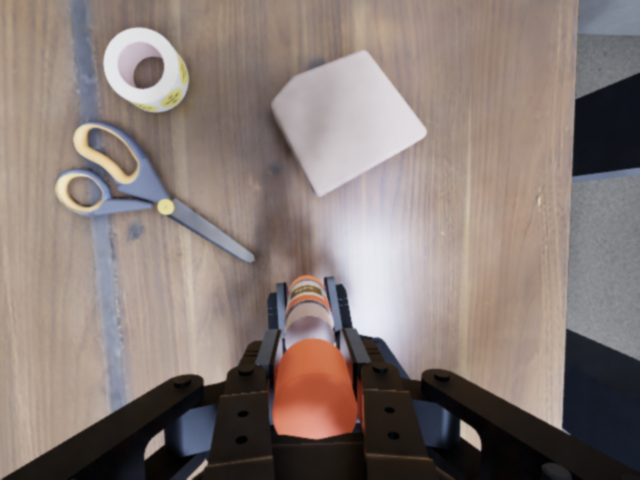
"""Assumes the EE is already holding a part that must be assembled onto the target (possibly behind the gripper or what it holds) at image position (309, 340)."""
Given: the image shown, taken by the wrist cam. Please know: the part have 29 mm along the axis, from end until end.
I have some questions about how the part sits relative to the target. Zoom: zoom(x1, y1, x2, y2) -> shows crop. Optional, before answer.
zoom(230, 260, 400, 430)
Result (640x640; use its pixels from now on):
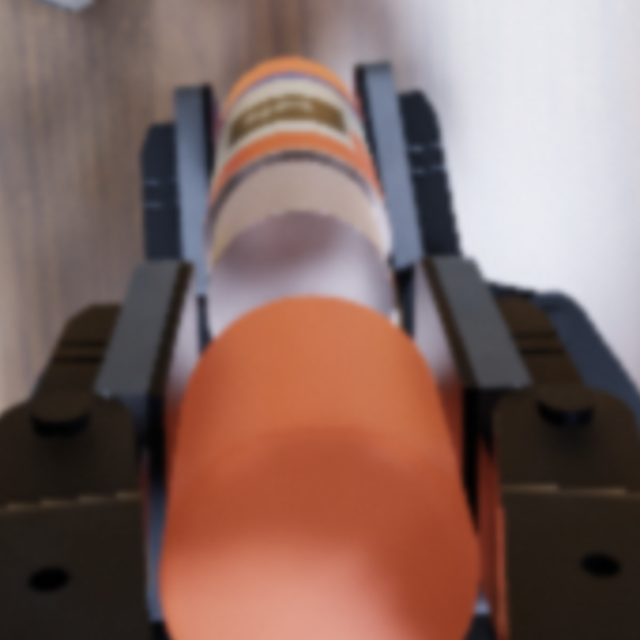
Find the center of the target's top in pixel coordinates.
(300, 303)
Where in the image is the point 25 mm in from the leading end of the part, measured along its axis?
(319, 558)
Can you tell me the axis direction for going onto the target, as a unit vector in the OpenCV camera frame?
[-0.05, -0.08, 1.00]
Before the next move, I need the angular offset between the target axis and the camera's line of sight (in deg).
21.0°
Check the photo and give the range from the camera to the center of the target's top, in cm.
16.9 cm
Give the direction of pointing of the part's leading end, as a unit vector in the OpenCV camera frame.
[-0.05, -0.08, 1.00]
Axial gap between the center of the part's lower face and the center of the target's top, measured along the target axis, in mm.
28.5 mm
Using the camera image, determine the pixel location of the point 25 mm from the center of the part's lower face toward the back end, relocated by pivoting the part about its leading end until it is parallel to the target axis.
(319, 557)
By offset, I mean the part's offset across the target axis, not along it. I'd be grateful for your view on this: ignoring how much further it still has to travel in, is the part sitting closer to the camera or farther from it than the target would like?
farther
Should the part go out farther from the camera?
No
